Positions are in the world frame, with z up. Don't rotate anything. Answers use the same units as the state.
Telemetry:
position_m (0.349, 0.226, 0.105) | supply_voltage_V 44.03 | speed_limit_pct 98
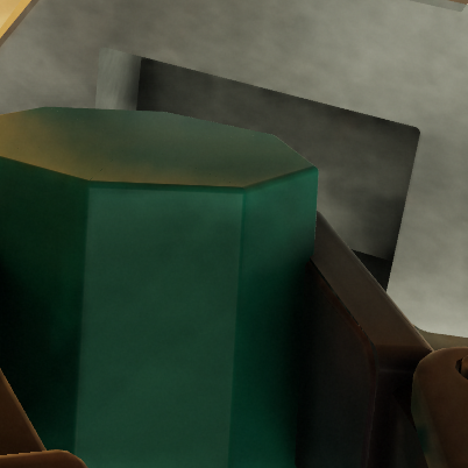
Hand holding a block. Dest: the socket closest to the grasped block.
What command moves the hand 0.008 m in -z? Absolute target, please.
(0.349, 0.226, 0.097)
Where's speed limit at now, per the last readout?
98%
